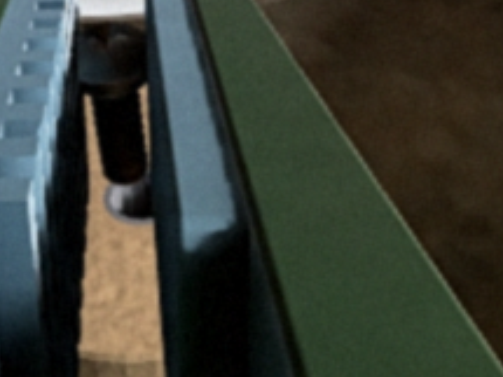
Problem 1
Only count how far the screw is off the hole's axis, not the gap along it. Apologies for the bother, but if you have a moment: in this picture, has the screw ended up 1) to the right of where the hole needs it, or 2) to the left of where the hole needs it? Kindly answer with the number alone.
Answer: 2

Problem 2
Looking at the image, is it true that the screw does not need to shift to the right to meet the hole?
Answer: No

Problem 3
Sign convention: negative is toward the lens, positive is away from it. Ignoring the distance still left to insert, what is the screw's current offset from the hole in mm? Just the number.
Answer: -8.1

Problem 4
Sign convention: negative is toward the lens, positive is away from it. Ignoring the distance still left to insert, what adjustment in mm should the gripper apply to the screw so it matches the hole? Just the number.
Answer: 8.1

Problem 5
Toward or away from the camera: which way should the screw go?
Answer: Away from the camera
